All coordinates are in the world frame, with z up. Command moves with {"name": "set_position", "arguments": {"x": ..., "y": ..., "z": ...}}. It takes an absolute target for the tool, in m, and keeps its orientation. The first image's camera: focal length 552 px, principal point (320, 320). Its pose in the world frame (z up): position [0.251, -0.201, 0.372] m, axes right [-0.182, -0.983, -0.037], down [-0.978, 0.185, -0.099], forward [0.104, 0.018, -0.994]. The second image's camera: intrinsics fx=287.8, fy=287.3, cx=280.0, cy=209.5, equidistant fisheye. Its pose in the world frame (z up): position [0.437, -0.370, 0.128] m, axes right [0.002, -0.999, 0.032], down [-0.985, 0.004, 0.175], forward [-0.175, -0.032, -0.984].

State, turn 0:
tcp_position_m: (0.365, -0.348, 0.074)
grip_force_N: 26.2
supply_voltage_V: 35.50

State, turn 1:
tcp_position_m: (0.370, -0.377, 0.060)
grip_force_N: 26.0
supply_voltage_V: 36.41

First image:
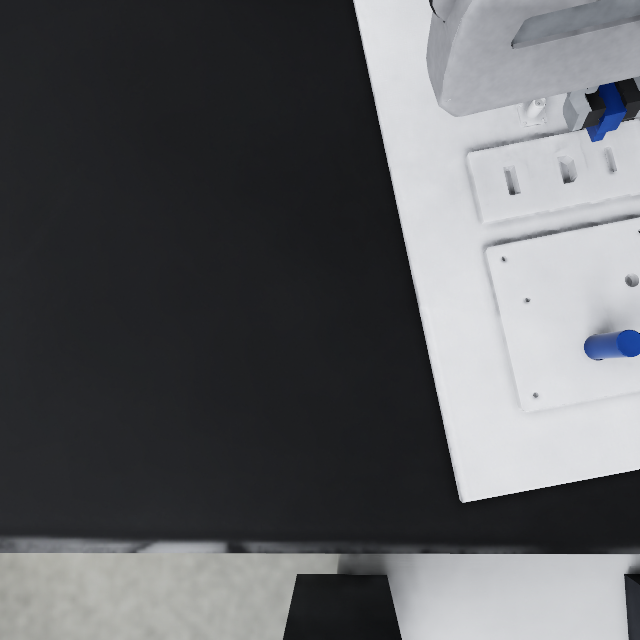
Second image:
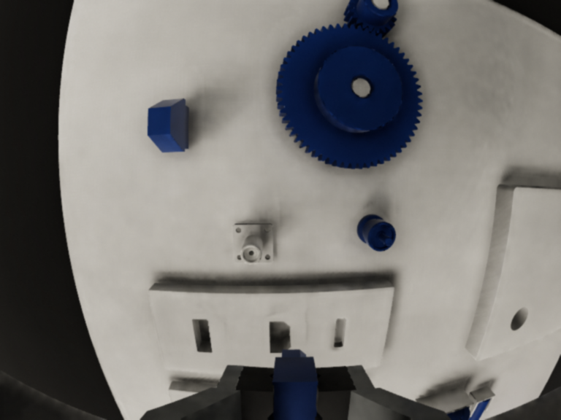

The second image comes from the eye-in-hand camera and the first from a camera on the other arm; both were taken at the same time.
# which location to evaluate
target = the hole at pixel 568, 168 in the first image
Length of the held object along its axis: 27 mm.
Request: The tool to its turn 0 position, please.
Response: {"name": "set_position", "arguments": {"x": 0.365, "y": -0.348, "z": 0.074}}

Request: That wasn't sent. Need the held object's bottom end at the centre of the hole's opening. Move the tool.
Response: {"name": "set_position", "arguments": {"x": 0.360, "y": -0.373, "z": 0.025}}

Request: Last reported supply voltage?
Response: 36.41 V
